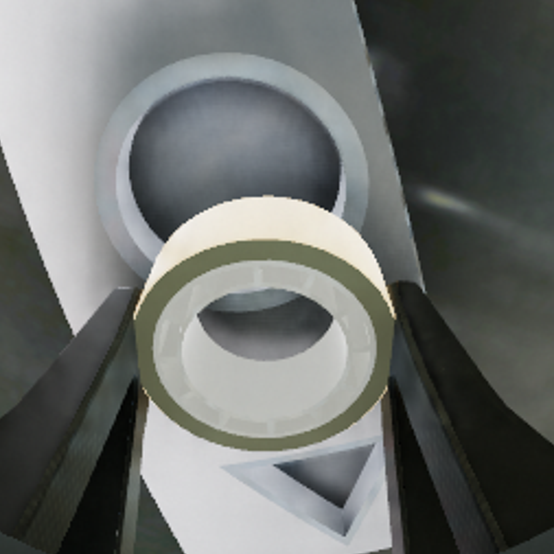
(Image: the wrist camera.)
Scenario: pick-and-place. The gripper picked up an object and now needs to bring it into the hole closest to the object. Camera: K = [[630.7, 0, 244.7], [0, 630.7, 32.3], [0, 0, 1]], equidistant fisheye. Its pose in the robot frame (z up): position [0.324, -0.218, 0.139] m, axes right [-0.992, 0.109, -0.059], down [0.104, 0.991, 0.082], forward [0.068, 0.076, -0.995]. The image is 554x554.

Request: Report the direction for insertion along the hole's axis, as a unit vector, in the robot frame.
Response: [0.00, 0.00, -1.00]
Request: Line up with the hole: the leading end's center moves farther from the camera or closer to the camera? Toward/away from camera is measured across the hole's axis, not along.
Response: Closer
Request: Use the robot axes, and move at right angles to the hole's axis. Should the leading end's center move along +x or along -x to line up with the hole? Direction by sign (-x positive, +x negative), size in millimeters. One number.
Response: -5.2
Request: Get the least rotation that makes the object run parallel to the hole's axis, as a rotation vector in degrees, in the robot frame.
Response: [0, 1, 0]
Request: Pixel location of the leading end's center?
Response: [265, 304]
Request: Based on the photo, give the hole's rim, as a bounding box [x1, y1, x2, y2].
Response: [116, 76, 345, 293]
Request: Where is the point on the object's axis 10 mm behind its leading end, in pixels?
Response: [265, 333]
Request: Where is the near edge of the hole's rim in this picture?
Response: [243, 77]
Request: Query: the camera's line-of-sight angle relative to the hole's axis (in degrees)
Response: 20
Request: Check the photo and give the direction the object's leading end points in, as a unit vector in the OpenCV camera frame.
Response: [0.04, -0.09, 1.00]
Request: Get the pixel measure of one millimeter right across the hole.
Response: 5.4
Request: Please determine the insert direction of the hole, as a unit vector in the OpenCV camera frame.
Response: [0.06, -0.08, 0.99]
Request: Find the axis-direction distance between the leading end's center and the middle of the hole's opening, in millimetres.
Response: 9.8
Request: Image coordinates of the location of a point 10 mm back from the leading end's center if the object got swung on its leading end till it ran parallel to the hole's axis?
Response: [264, 333]
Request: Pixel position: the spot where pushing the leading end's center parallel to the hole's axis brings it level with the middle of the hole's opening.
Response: [267, 279]
